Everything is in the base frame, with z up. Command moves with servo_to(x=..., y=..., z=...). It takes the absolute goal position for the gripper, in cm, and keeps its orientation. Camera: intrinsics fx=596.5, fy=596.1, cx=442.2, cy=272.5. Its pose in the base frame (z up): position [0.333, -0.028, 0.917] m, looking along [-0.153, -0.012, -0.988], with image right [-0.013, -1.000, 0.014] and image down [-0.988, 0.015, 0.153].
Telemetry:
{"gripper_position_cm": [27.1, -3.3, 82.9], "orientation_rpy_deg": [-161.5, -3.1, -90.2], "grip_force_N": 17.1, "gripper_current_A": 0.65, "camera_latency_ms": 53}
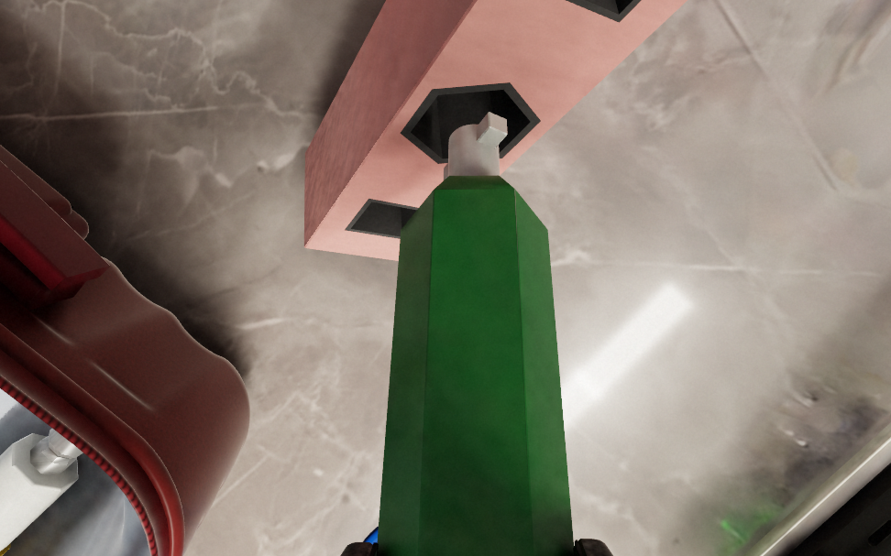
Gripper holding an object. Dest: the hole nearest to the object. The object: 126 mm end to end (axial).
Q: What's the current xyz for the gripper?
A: [27.1, -3.3, 82.9]
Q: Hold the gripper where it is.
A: servo_to(x=27.1, y=-3.3, z=82.9)
